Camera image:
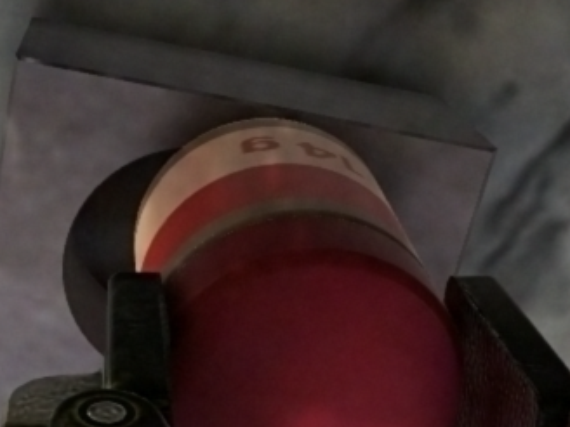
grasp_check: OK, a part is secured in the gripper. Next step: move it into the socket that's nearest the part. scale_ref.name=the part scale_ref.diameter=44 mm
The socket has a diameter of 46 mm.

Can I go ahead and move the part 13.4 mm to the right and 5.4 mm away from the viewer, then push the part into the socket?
Not yet. That move goes the wrong way. Swing the part's back end 5.7° toward the viewer, pivoting on its leading end. Move the part 13.4 mm to the left and 5.4 mm away from the viewer. Then slide it straight in.
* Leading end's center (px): (258, 232)
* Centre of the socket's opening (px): (189, 271)
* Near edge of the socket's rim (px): (161, 150)
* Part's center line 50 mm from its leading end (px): (303, 385)
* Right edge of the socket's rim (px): (315, 243)
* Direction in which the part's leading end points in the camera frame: [-0.04, -0.46, 0.89]
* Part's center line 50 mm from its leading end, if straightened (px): (297, 354)
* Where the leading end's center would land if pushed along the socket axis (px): (257, 227)
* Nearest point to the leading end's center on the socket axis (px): (190, 277)
